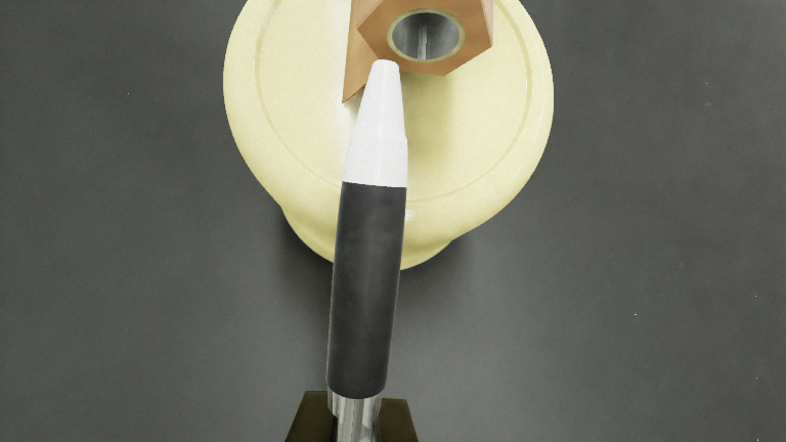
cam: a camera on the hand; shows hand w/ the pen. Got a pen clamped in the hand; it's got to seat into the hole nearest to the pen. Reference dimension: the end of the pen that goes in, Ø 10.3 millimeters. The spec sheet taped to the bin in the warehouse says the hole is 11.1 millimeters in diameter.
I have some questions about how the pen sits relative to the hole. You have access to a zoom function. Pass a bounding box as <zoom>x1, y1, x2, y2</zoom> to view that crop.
<zoom>150, 0, 580, 430</zoom>
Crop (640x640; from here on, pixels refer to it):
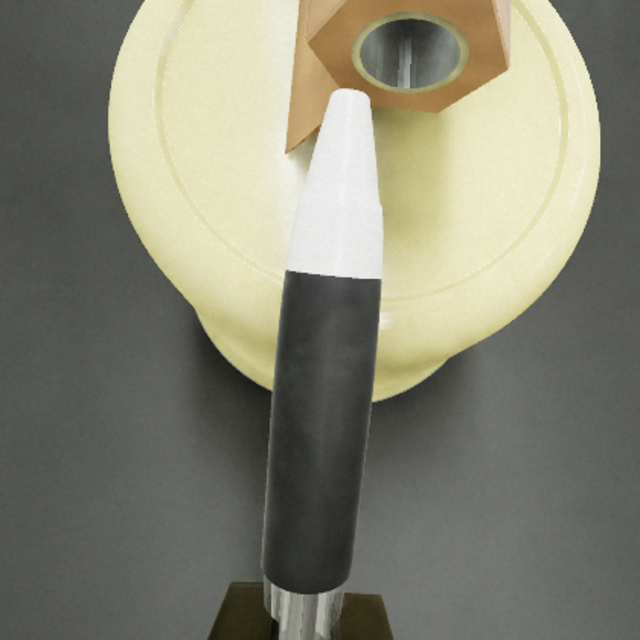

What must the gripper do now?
Swing the pen's rear end 2.2° to the right and 17.6° toward the viewer, pivoting on its leading end. Move the pen 6.1 mm to the right and 2.7 mm away from the viewer. Then guide it straight in.

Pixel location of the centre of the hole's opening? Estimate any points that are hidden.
(409, 57)

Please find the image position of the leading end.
(350, 94)

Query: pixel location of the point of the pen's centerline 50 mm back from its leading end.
(309, 541)

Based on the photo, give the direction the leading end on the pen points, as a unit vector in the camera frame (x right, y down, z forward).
[0.10, -0.99, -0.14]

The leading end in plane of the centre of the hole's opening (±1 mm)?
No

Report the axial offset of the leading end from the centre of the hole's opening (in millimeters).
6.9 mm

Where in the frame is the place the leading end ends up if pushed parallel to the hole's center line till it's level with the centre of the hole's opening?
(355, 35)
